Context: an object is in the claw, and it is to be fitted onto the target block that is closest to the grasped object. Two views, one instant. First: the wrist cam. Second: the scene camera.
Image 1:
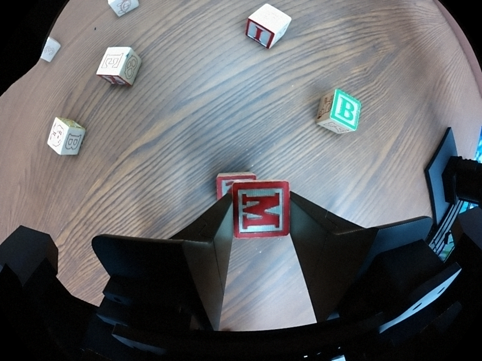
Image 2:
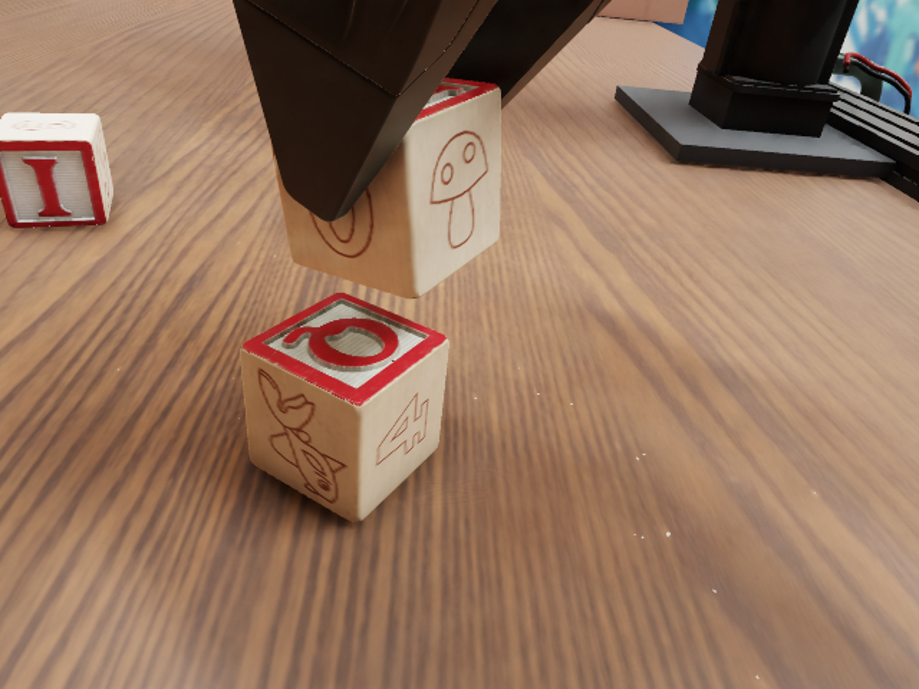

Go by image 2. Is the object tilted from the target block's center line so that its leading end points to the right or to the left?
right

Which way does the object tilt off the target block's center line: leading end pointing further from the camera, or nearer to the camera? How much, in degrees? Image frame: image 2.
0°

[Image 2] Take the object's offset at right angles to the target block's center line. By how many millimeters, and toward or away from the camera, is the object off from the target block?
8.5 mm away from the camera.

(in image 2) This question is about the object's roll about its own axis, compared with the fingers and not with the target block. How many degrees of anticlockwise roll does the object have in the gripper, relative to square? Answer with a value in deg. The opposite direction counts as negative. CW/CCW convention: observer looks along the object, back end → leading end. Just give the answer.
0
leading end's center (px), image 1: (257, 202)
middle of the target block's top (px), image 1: (237, 195)
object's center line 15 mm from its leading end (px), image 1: (259, 205)
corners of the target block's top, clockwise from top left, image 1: (215, 176), (256, 174), (257, 213), (218, 215)
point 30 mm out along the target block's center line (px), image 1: (240, 205)
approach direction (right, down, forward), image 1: [-0.08, -0.12, 0.99]
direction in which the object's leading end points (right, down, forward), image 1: [0.00, -0.03, 1.00]
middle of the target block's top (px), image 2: (348, 340)
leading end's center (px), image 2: (398, 251)
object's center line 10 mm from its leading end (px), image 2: (394, 202)
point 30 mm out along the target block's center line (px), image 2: (349, 195)
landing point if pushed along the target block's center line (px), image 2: (394, 320)
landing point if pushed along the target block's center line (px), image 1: (253, 197)
